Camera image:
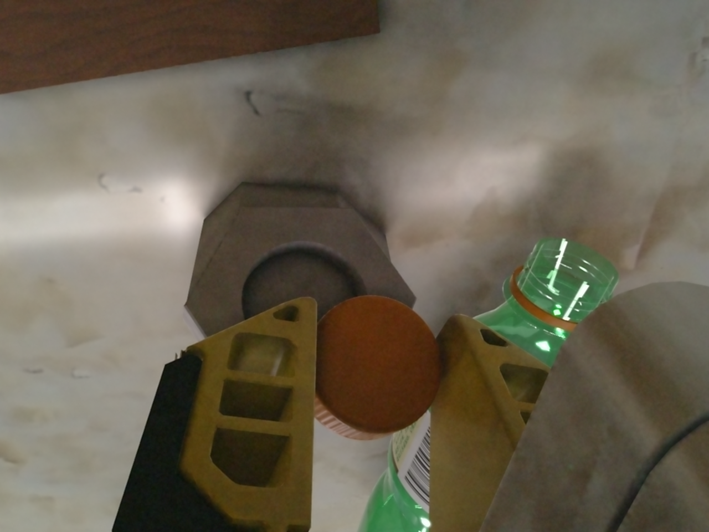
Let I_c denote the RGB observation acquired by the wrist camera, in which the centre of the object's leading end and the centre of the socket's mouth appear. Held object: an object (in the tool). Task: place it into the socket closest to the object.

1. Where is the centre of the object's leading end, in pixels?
(362, 372)
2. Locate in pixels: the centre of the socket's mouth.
(306, 301)
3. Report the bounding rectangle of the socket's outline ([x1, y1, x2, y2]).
[241, 241, 368, 365]
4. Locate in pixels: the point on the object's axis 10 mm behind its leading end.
(374, 363)
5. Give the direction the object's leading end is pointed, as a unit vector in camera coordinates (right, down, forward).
[-0.24, 0.33, 0.91]
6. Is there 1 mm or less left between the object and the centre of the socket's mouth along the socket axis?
no
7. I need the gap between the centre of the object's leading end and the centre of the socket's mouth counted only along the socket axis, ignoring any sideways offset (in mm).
9.5
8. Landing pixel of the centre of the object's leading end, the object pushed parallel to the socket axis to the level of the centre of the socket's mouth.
(351, 378)
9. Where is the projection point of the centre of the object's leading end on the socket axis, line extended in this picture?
(314, 290)
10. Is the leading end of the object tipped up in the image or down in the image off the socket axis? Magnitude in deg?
0.3° down
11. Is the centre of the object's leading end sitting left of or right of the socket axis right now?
right
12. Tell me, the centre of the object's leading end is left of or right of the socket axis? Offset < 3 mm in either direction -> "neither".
right
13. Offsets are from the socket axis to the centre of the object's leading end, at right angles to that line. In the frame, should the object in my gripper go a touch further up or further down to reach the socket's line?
up
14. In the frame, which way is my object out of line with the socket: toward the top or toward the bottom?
bottom
